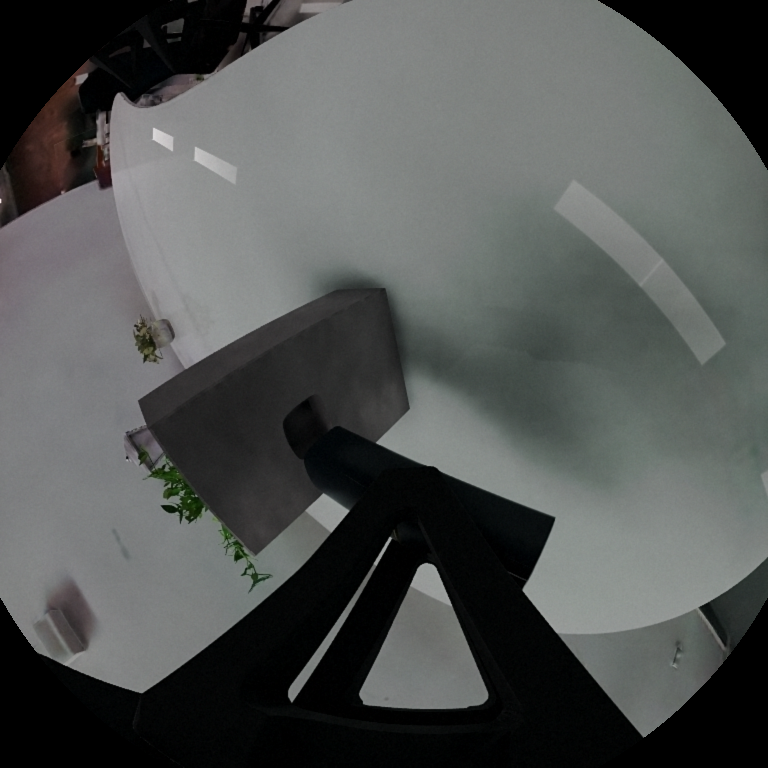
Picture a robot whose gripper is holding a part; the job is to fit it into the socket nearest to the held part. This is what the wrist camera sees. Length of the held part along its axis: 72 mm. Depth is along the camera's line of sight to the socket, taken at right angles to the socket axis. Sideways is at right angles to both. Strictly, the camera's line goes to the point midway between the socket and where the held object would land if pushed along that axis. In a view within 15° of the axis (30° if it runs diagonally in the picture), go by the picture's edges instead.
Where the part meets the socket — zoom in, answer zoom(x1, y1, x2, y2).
zoom(260, 348, 680, 768)
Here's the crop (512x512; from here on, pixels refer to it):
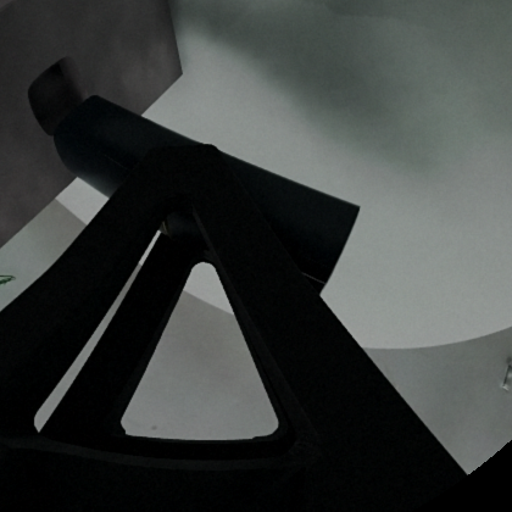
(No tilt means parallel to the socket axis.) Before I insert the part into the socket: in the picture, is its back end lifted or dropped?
Dropped
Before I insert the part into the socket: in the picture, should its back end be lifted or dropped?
Lifted
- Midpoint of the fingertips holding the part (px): (194,179)
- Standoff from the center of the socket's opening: 13.1 mm
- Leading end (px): (83,136)
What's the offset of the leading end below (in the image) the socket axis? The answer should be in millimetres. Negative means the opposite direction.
+6.8
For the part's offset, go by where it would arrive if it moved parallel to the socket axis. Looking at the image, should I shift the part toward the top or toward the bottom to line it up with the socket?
Shift it toward the top of the image.
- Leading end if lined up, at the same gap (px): (88,111)
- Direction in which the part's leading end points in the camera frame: [-0.76, -0.23, 0.61]
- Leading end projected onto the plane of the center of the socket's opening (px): (56,121)
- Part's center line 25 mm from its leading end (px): (151,175)
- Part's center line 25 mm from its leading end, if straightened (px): (152,171)
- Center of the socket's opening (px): (59,98)
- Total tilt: 2.5°
